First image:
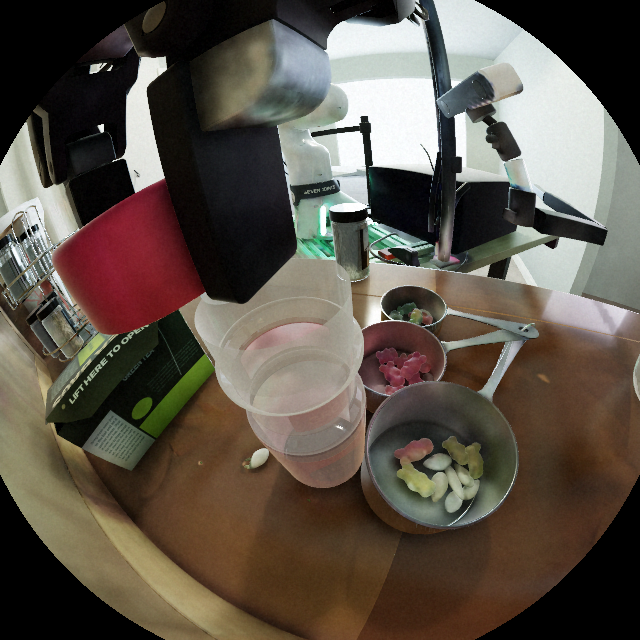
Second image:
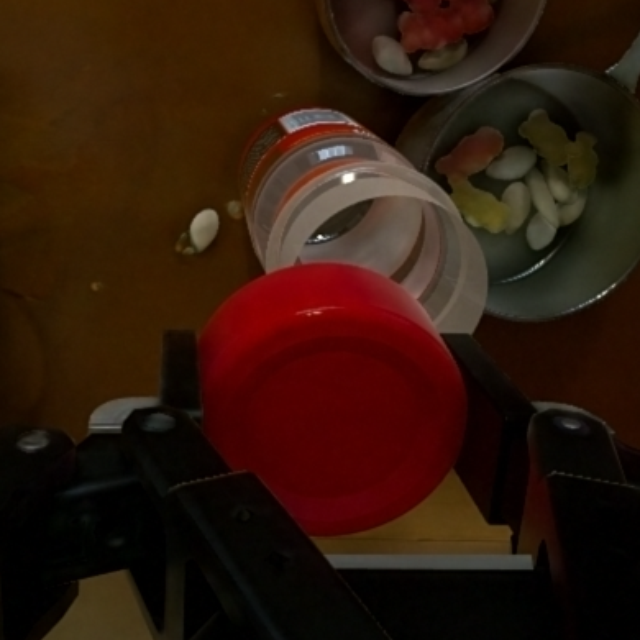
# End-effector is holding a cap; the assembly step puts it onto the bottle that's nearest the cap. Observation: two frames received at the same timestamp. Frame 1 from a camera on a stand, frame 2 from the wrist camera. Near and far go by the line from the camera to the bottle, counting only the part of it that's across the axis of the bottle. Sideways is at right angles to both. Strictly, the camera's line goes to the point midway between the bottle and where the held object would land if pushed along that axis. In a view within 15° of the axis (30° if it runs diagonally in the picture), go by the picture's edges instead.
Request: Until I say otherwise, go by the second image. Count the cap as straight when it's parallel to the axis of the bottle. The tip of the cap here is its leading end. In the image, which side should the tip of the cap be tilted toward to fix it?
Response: Left
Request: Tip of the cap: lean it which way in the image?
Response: Left
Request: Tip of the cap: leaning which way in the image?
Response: Right
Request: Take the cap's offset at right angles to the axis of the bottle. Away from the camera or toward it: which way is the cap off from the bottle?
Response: away
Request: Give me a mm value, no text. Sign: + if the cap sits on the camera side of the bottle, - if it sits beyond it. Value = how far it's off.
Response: -3
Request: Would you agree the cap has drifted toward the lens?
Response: No
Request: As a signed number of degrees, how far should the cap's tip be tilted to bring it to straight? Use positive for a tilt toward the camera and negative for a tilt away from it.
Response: -4°
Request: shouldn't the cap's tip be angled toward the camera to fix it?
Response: no
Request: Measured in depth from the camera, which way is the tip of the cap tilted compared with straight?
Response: Toward the camera
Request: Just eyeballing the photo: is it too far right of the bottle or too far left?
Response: It's too far left.
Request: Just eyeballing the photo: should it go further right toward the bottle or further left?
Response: It should go further right.
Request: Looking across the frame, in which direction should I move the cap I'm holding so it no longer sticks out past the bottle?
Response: To the right.
